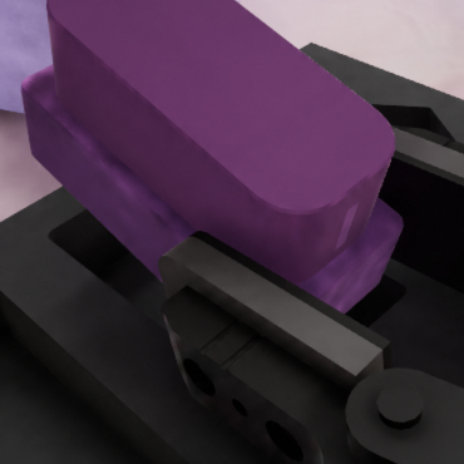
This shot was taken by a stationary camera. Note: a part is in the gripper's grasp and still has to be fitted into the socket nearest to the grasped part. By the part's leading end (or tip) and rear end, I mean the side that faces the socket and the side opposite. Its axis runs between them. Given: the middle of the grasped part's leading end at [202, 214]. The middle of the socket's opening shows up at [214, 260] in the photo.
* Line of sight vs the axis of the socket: 49°
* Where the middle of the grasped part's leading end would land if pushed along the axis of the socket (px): [212, 258]
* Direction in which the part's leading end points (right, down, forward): [-0.15, 0.59, 0.80]
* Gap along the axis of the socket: 11 mm
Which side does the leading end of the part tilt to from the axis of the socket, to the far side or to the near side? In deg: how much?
Far side, 17°
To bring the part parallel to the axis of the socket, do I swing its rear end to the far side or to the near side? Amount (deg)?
Far side, 17°
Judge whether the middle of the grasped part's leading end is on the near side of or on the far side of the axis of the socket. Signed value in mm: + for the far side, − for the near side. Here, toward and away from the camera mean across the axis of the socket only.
1
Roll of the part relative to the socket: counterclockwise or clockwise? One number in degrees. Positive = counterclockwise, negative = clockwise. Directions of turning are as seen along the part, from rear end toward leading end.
1
